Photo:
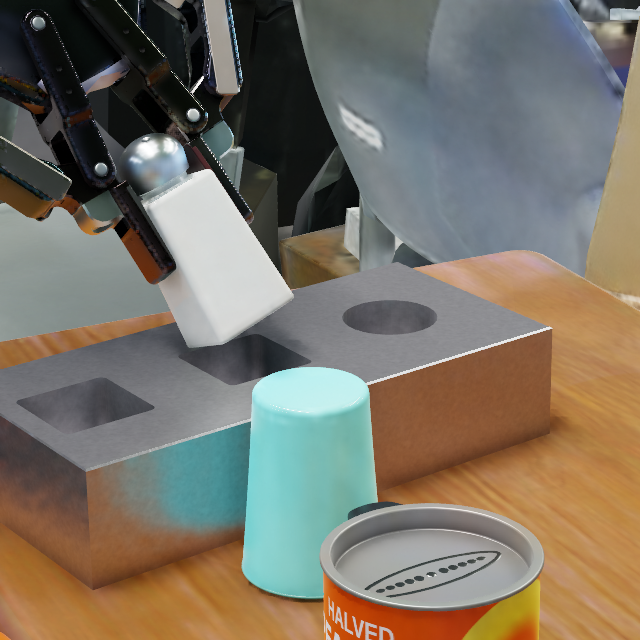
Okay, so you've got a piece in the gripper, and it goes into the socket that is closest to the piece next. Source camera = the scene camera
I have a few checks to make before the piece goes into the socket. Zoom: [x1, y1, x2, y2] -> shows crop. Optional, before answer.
[60, 70, 420, 430]
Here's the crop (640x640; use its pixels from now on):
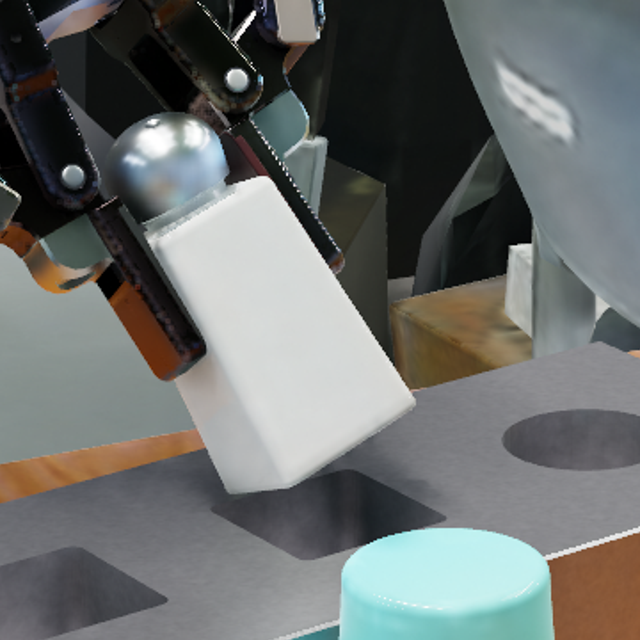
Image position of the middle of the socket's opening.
(328, 513)
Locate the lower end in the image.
(323, 451)
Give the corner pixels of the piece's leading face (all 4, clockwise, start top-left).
(226, 497), (353, 414), (422, 404), (290, 489)
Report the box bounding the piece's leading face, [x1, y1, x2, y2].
[226, 404, 422, 497]
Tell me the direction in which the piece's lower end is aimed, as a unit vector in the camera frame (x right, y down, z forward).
[0.48, 0.86, 0.18]
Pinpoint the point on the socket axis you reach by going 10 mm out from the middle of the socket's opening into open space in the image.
(326, 469)
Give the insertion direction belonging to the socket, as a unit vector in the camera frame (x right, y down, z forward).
[0.01, 0.93, 0.36]
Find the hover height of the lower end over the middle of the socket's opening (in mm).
10.9 mm
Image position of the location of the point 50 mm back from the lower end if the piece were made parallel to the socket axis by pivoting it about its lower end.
(316, 224)
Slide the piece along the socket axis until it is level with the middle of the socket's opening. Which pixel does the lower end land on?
(324, 499)
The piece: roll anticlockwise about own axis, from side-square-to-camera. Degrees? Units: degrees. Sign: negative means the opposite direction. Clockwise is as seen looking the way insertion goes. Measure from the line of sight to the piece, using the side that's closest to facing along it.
22
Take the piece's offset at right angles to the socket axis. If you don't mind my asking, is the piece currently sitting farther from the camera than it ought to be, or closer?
farther
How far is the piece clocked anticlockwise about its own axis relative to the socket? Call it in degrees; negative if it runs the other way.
-4
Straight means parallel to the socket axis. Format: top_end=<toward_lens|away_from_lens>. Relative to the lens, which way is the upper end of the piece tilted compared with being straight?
top_end=away_from_lens
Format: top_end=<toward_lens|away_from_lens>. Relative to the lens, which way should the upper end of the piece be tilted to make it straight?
top_end=toward_lens
